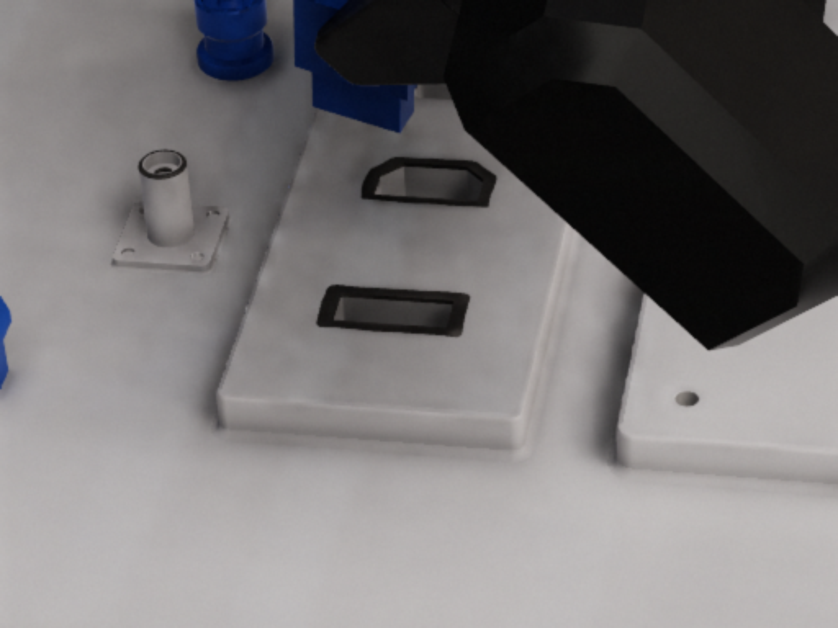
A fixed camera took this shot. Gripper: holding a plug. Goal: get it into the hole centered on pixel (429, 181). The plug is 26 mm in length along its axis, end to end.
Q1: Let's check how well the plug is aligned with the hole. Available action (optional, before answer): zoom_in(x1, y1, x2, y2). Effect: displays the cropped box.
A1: zoom_in(170, 0, 490, 320)
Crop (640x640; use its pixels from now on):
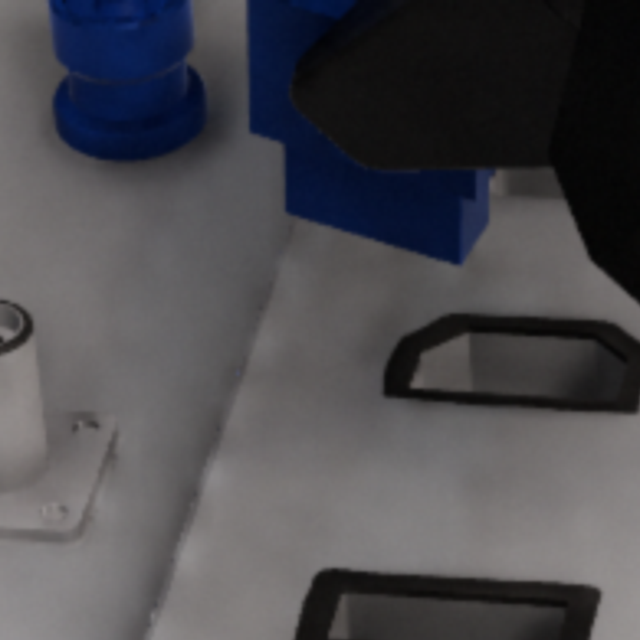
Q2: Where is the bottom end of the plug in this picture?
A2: [391, 210]
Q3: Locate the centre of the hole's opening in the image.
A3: [519, 362]
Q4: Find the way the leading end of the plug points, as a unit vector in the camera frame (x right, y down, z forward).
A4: [-0.01, 0.69, 0.72]
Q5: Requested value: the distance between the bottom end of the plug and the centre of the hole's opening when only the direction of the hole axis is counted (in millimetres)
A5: 15.0 mm
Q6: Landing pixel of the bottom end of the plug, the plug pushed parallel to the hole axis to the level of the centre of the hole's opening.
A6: [402, 351]
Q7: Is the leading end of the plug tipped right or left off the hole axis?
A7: left
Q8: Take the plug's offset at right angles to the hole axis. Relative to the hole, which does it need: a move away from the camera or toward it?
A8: toward
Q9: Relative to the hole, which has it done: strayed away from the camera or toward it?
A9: away
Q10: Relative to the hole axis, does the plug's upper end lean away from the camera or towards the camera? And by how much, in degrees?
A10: towards, 8°
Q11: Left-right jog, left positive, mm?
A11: -10.1 mm
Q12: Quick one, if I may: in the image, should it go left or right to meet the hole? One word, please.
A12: right
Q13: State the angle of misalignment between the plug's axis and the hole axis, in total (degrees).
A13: 9°
